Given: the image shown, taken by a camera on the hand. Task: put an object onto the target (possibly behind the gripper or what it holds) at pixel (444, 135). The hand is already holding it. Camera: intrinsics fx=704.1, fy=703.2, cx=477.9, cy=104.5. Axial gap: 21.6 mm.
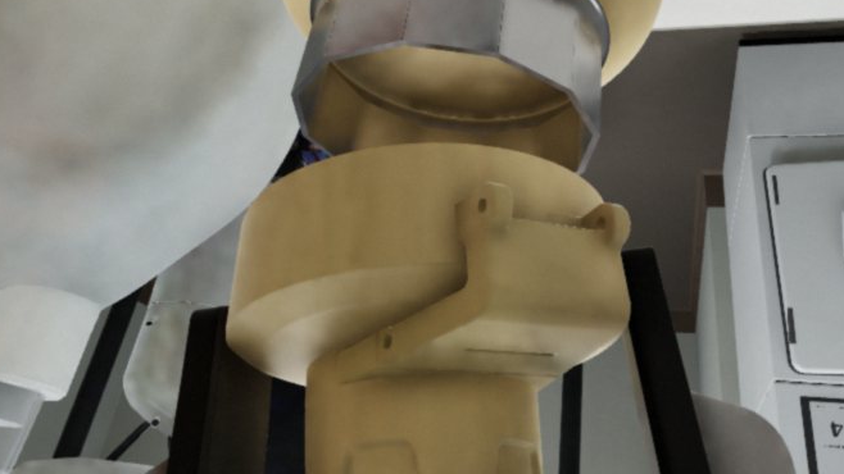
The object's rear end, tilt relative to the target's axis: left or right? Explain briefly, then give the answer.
Leading end at [428, 239]
30 mm back along its center line: [431, 403]
If it were straight, that would be at [402, 404]
The difference has a component of 28.0 px right
At about 5.91 px/mm, that's 28.0 / 5.91 = 4.7 mm
Its rear end leans asin(4.7 / 30) = 9° that way, so its leading end points left
So: Right
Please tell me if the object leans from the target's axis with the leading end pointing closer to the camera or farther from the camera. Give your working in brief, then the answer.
If it were straight, the object would be seen about 69° from end-on
It's seen about 65° from end-on
Its rear end leans 69 - 65 = 4° closer to the camera, so its leading end points farther from the camera
So: Farther
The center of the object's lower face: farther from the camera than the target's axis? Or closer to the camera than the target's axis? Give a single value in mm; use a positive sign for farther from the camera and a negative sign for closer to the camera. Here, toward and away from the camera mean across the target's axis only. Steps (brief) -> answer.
Leading end at [428, 239], target at [444, 135]
Gap along the axis ≈ 21.6 mm
Pushed straight on, it lands at [443, 142]
Its miss has a component of 6.7 px farther from the camera
Scale that way ≈ 2.35 px/mm
Offset = 6.7 / 2.35 = 2.9 mm
So: 2.9
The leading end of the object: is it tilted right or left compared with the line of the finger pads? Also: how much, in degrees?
Right, 1°
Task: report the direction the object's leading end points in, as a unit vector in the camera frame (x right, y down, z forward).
[-0.06, -0.81, 0.58]
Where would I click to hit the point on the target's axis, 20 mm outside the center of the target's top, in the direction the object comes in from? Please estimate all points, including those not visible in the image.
[430, 225]
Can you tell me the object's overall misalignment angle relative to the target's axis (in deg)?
10°
